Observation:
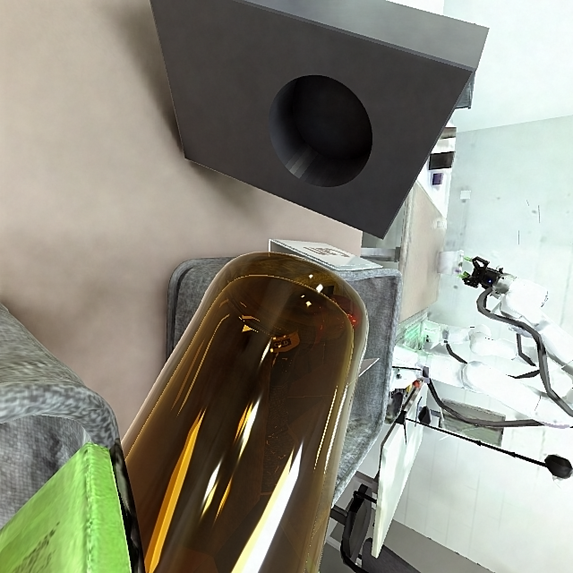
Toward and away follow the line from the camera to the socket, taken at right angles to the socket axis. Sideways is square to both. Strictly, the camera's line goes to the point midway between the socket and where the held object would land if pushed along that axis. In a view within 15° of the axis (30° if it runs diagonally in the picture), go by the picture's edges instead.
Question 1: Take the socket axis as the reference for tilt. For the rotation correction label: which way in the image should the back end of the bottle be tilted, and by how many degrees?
Left, 7°

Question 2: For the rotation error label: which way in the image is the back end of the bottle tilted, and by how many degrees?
Right, 7°

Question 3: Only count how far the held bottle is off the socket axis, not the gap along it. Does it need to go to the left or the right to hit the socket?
left

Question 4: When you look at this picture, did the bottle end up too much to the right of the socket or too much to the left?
right

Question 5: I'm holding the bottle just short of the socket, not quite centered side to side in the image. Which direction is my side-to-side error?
Rightward.
